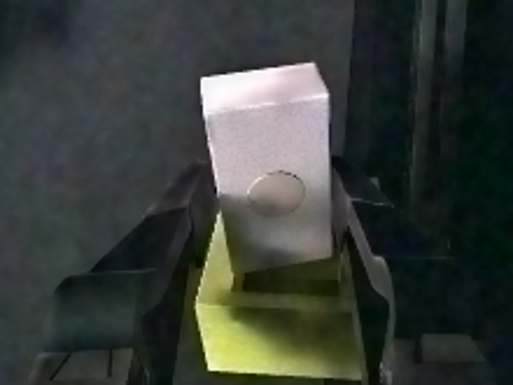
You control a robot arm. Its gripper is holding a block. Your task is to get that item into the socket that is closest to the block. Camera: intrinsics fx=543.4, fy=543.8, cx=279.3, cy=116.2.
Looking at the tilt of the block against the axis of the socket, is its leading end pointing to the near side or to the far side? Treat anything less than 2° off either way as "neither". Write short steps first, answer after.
If it were straight, the block would be seen about 42° from end-on
It's seen about 42° from end-on
Its back end leans 42 - 42 = 0°
=> neither
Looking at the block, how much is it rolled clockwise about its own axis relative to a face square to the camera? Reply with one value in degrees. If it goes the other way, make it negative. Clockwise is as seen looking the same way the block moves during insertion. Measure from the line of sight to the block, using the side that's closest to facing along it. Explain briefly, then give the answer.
Across its leading end, its midline runs from (229, 254) to (326, 237)
Square to the camera, that would run from (229, 251) to (327, 240)
So it's rolled about 5° counterclockwise
=> -5
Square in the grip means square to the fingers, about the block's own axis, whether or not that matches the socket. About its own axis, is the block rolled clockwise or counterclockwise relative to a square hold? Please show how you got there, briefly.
Across its leading end, its midline runs from (229, 254) to (326, 237)
Square in the fingers, that would run from (229, 248) to (327, 243)
So it's rolled about 9° counterclockwise
=> Counterclockwise
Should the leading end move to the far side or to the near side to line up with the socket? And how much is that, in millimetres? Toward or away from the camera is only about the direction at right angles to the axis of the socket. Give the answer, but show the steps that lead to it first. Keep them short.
Leading end at (278, 245), socket at (287, 269)
Gap along the axis ≈ 1.4 mm
Pushed straight in, it lands at (278, 248)
Its miss has a component of 21.4 px to the far side
Scale that way ≈ 2.15 px/mm
Offset = 21.4 / 2.15 = 10.0 mm
=> Near side, 10.0 mm
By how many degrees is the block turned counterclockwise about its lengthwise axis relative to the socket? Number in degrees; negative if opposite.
15
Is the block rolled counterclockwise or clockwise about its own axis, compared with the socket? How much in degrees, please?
Counterclockwise, 15°
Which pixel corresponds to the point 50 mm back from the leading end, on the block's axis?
(267, 137)
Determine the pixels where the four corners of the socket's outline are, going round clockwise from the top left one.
(240, 244), (340, 248), (340, 296), (230, 291)
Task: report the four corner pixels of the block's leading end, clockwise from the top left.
(227, 234), (320, 218), (333, 258), (232, 276)
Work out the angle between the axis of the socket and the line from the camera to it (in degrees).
40°
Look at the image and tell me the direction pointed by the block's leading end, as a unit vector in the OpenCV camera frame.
[0.07, 0.82, 0.57]
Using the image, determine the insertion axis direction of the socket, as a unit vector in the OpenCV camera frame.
[0.05, 0.82, 0.56]
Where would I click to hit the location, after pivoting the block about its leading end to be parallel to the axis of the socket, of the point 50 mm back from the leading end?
(270, 136)
